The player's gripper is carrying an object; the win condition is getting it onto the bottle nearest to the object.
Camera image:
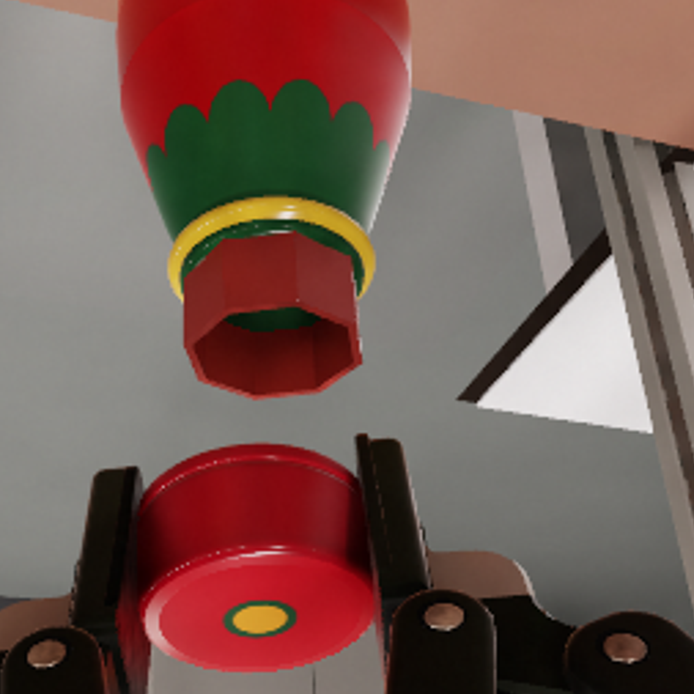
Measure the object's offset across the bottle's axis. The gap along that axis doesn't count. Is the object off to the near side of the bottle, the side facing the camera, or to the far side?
far
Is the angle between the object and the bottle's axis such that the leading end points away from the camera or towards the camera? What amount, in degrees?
away, 11 degrees
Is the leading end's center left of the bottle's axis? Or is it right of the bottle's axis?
left
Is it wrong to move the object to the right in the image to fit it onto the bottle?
No
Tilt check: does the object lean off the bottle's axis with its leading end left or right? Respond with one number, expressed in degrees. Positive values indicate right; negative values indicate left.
-3
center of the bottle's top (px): (274, 353)
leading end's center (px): (252, 512)
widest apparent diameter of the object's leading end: 232 px
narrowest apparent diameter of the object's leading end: 135 px
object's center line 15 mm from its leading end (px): (258, 596)
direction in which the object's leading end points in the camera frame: [-0.06, -0.77, 0.64]
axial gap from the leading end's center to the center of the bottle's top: 27.9 mm
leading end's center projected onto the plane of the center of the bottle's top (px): (248, 360)
